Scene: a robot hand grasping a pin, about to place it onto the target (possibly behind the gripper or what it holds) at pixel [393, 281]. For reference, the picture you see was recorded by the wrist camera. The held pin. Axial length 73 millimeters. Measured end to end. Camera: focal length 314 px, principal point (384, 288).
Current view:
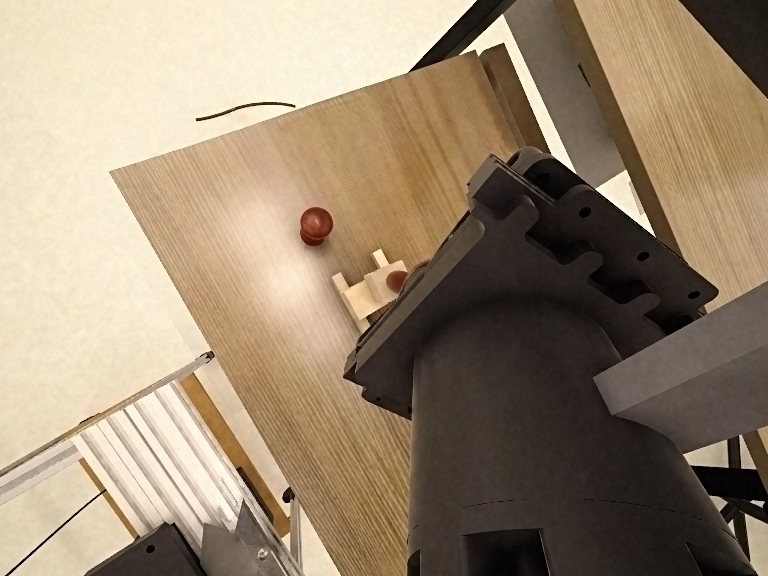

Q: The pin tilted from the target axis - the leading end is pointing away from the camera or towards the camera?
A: Away
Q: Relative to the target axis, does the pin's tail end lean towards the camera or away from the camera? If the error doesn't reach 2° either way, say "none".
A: Towards
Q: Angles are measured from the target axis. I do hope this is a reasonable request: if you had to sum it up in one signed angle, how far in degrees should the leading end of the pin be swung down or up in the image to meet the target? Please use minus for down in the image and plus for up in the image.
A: -8°
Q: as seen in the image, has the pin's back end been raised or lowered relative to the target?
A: it's been lowered.
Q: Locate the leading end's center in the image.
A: (395, 281)
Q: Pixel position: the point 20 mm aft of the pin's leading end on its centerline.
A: (402, 283)
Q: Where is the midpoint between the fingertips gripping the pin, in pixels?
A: (423, 277)
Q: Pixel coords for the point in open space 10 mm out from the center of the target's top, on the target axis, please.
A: (397, 280)
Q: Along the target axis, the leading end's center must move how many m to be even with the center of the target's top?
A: Can't tell exactly at this size: roughly 0.0000 to 0.0240 m. A closer look would settle it.
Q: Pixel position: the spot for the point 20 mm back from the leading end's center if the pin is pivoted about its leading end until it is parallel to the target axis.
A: (403, 279)
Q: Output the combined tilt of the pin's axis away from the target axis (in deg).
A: 10°
